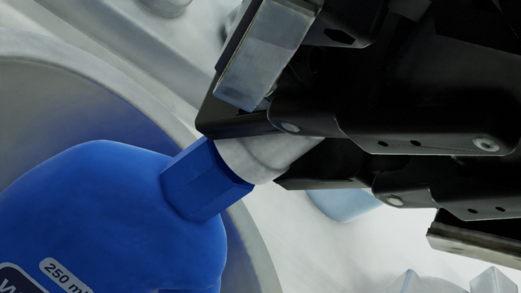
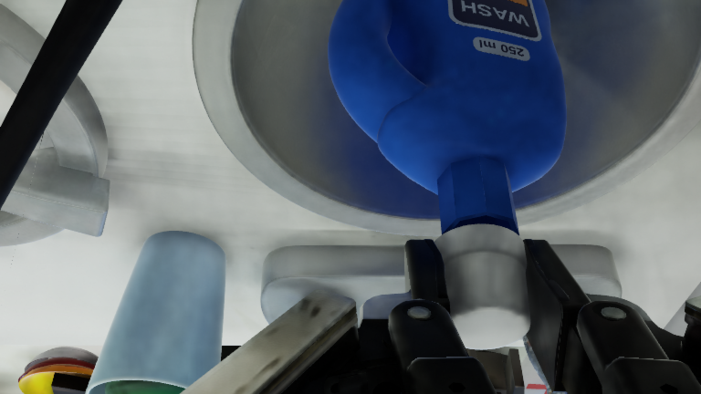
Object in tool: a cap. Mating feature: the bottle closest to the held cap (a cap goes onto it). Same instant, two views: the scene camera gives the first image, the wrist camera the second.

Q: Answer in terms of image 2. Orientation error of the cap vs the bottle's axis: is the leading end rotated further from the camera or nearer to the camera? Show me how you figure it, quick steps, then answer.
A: If it were straight, the cap would be seen about 57° from end-on
It's seen about 55° from end-on
Its tail end leans 57 - 55 = 2° nearer to the camera, so its leading end points further from the camera
Answer: further
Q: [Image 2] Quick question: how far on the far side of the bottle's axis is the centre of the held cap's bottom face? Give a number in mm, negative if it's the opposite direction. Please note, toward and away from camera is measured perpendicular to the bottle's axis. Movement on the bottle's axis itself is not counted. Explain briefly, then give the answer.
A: Image 2: leading end at (476, 252), bottle at (480, 235)
Image 1: leading end at (242, 144), bottle at (233, 159)
Let g be the gap along the axis, d the offset away from image 2's camera, and s the offset to the right in image 2
s ≈ -1.8 mm
In image 2 it looks 4.5 mm out along the axis: 0.82 g + 0.57 d = 4.5
In image 1 it looks -1.8 mm across the axis (down is positive): -0.75 d - 0.66 s = -1.8
Solving: g = 2.7 mm, d = 4.0 mm
Answer: 4.0
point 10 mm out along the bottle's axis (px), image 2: (484, 267)
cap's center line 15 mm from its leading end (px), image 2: (482, 301)
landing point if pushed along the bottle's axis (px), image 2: (474, 244)
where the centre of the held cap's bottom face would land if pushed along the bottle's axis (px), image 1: (235, 149)
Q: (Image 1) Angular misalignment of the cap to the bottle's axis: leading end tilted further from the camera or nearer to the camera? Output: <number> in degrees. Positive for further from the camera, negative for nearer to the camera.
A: 1
